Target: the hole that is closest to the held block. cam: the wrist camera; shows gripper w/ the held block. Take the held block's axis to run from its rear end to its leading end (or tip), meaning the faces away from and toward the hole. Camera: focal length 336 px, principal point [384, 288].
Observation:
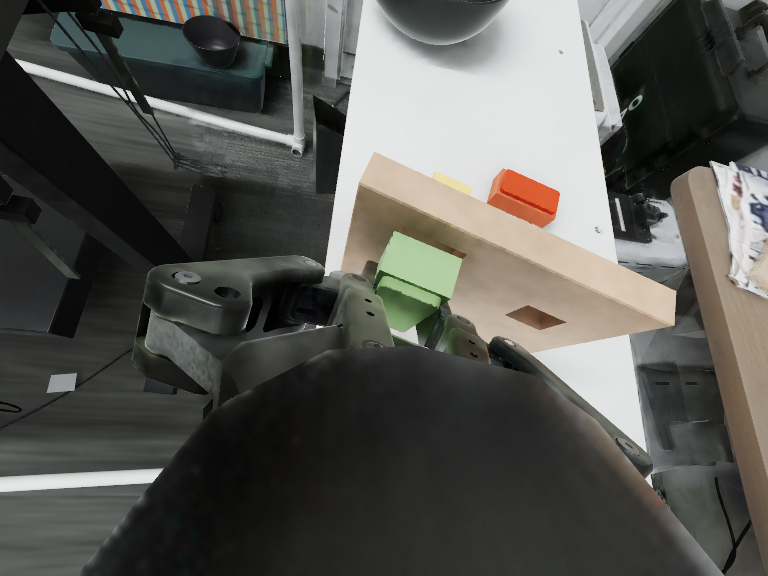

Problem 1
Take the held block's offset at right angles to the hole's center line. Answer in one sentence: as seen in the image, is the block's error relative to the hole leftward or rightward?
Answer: Its error is leftward.
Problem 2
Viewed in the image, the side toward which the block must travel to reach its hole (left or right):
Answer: Right
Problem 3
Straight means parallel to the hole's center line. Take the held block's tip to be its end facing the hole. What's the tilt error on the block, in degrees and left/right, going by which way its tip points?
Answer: 1.8° left
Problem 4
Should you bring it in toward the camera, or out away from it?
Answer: Out away from it
